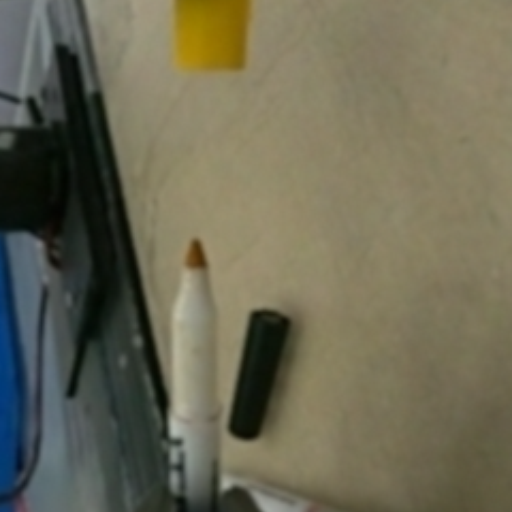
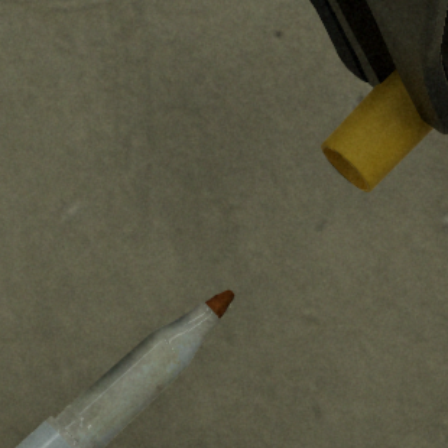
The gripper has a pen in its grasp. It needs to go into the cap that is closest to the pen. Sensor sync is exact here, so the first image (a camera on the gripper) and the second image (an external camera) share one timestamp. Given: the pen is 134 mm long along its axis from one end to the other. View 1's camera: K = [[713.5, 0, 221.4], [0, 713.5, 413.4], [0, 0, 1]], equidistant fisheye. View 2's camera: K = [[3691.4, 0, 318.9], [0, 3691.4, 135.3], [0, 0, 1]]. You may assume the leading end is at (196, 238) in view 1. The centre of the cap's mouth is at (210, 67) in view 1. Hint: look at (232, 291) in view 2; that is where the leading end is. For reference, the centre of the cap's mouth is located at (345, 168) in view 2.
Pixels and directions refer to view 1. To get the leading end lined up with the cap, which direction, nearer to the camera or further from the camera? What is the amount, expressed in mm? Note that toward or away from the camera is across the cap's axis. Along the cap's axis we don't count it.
2.1 mm further

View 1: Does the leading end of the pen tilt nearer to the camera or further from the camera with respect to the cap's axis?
nearer

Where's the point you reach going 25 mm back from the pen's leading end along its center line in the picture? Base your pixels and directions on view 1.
(196, 368)

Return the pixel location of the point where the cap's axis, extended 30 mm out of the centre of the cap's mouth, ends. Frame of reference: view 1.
(206, 251)

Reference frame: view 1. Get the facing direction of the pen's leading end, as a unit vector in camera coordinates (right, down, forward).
[0.02, -0.79, -0.61]

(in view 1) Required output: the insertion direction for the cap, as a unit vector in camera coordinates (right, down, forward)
[0.03, -0.84, -0.54]

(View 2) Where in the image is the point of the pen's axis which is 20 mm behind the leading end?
(138, 379)

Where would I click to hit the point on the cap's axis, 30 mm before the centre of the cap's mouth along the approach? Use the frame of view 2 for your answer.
(215, 304)

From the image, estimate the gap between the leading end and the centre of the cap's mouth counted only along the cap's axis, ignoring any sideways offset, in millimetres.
27.1

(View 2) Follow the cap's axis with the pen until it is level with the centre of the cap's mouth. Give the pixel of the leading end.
(350, 168)

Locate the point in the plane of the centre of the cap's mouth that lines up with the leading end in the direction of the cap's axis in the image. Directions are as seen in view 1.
(198, 68)

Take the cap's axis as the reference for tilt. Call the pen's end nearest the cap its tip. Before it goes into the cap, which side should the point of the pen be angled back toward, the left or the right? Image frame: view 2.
It should be angled back toward the left.

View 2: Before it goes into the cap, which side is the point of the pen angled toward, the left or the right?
It's angled toward the right.
